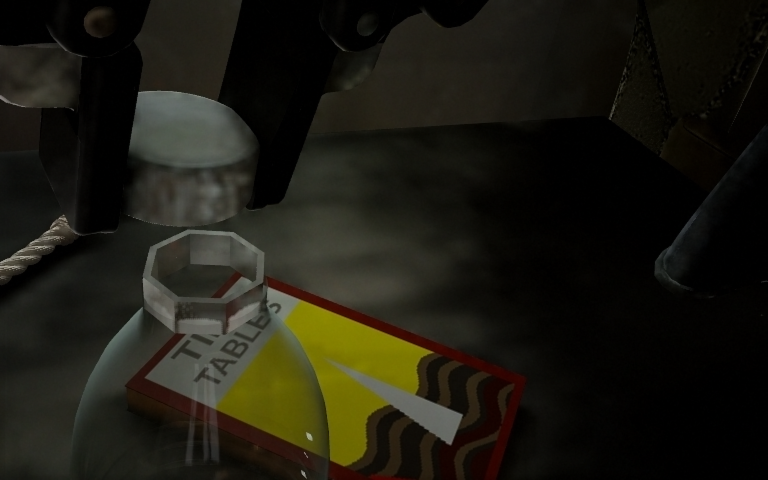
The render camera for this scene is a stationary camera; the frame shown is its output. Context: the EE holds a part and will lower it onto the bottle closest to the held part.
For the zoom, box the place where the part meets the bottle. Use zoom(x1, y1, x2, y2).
zoom(40, 70, 400, 430)
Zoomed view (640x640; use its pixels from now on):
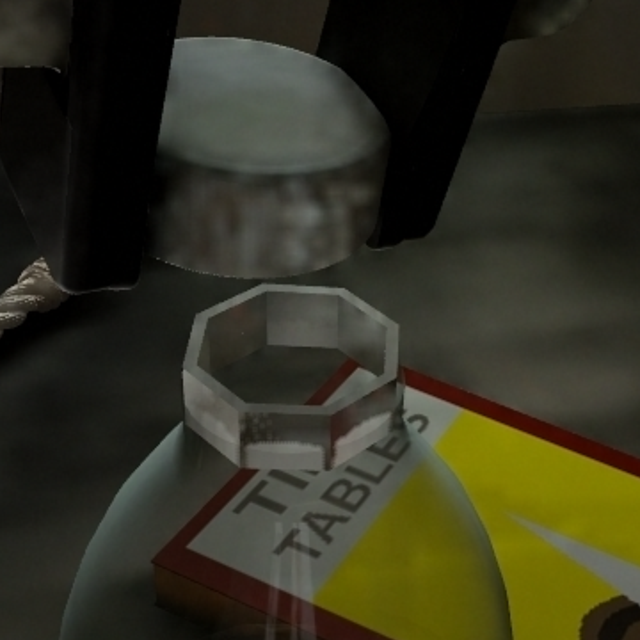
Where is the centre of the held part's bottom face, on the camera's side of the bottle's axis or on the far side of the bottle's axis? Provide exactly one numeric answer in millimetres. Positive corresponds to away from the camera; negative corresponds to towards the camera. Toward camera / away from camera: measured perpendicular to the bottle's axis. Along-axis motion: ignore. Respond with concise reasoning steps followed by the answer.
Leading end at (238, 196), bottle at (295, 344)
Gap along the axis ≈ 16.2 mm
Pushed straight on, it lands at (240, 316)
Its miss has a component of 28.7 px away from the camera
Scale that way ≈ 5.42 px/mm
Offset = 28.7 / 5.42 = 5.3 mm
=> 5.3
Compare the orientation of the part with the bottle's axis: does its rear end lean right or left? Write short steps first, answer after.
Leading end at (238, 196)
10 mm back along its center line: (247, 115)
If it were straight, that would be at (237, 114)
The difference has a component of 9.8 px right
At about 10.16 px/mm, that's 9.8 / 10.16 = 1.0 mm
Its rear end leans asin(1.0 / 10) = 6° that way, so its leading end points left
=> Right
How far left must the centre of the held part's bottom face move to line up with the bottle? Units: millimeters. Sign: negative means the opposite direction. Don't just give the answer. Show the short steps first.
Leading end at (238, 196), bottle at (295, 344)
Gap along the axis ≈ 16.2 mm
Pushed straight on, it lands at (240, 316)
Its miss has a component of 54.8 px left
Scale that way ≈ 9.11 px/mm
Offset = 54.8 / 9.11 = 6.0 mm
=> -6.0
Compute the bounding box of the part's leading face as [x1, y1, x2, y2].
[89, 125, 377, 280]
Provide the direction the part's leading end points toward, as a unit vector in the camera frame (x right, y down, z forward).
[-0.26, 0.78, 0.57]
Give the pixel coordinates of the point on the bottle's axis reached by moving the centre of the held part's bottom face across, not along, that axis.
(297, 224)
